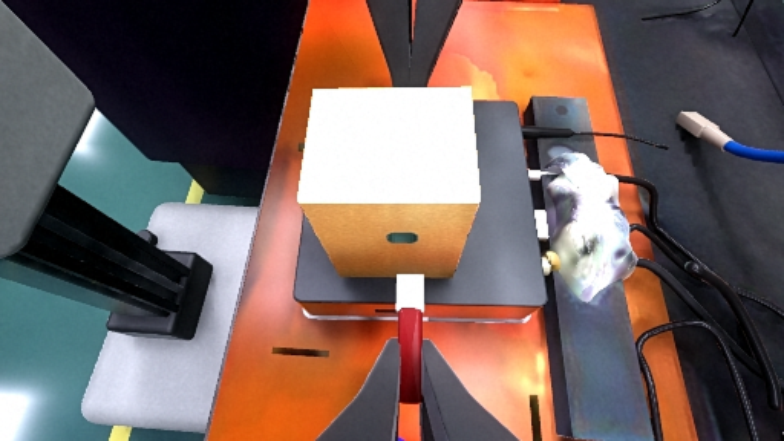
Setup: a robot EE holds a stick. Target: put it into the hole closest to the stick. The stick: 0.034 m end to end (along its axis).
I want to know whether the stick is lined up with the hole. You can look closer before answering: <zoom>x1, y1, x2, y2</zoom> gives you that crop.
<zoom>320, 130, 530, 340</zoom>
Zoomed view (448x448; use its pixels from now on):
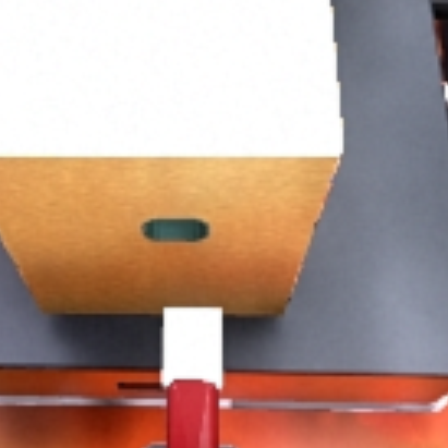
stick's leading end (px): (192, 311)
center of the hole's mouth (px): (175, 230)
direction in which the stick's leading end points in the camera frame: [0.02, -0.93, 0.37]
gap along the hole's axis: 12.1 mm
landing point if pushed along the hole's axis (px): (192, 230)
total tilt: 4°
